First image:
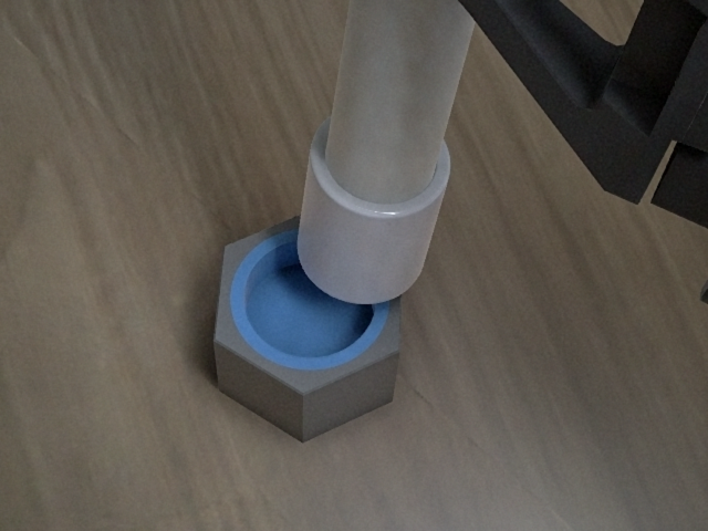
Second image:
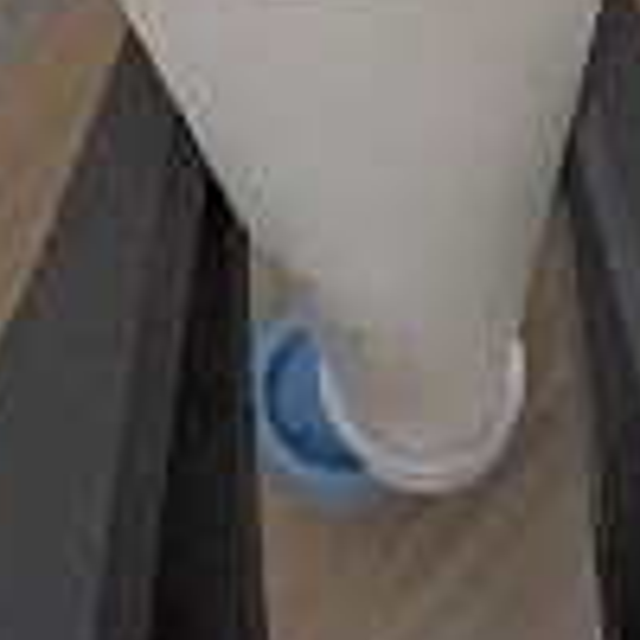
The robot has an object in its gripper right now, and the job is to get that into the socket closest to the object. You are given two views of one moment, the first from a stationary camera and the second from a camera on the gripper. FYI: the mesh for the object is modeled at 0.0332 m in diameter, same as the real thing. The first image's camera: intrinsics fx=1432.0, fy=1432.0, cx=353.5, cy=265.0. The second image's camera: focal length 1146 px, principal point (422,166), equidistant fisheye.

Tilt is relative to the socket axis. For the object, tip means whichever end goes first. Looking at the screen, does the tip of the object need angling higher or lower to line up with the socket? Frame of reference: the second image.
Lower

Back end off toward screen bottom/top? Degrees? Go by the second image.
Toward screen bottom, 2°

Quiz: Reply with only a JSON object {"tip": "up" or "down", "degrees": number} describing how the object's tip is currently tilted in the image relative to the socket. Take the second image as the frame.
{"tip": "up", "degrees": 2}

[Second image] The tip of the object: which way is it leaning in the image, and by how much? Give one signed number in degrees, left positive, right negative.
4°

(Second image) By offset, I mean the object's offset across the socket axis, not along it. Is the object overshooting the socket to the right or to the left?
right

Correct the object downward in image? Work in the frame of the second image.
No

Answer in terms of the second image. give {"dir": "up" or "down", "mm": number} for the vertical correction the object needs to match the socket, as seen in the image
{"dir": "up", "mm": 5}
